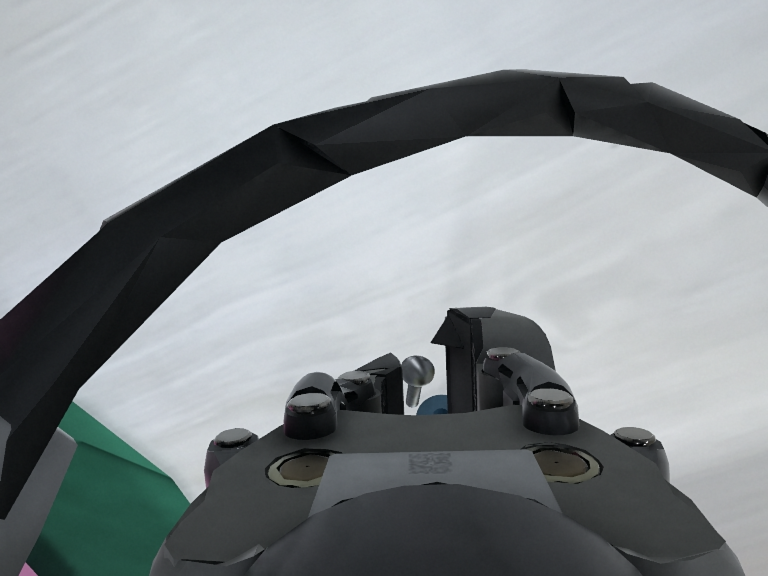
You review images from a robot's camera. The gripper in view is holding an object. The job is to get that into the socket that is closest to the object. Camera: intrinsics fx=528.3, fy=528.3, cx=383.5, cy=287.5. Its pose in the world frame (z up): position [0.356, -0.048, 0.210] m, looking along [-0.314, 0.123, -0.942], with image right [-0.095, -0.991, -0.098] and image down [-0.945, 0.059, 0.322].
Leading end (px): (412, 402)
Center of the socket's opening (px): (440, 415)
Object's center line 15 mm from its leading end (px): (415, 380)
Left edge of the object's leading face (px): (405, 403)
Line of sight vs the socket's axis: 32°
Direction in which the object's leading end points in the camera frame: [-0.05, 0.68, 0.74]
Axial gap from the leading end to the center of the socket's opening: 14.8 mm
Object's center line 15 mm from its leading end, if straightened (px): (406, 378)
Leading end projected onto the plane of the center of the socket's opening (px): (417, 424)
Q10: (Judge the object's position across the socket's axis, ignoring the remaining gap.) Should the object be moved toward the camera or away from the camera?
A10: away from the camera
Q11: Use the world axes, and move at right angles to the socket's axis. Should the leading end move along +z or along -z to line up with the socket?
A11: -z
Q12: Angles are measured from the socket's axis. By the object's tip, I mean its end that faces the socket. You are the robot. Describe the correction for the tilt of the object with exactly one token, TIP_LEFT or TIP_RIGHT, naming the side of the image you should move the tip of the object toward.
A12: TIP_RIGHT
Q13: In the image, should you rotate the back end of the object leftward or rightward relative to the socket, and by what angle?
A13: Leftward, 12°
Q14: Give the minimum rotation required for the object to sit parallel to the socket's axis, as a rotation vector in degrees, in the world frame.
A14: [-6, 2, 11]
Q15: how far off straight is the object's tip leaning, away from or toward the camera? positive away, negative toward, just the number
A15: +4°
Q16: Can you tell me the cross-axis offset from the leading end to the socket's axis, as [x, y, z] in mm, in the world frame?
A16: [1.7, -9.1, -2.6]
